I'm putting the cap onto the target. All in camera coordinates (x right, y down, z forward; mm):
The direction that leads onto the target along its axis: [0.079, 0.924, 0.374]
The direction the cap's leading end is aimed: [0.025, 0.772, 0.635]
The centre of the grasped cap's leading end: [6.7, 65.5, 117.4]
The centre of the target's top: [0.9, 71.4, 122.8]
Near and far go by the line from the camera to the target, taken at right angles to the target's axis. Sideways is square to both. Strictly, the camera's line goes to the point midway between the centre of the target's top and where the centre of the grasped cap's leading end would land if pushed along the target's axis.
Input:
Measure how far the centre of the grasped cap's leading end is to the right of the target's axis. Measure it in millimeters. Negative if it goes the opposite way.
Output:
6.2
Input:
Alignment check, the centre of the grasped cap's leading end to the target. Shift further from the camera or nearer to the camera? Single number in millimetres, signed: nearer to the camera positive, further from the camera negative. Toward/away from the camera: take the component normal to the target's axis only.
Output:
-3.1
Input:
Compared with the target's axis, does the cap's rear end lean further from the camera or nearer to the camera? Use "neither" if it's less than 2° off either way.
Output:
Nearer
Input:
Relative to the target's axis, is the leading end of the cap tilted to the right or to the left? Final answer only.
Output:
Left
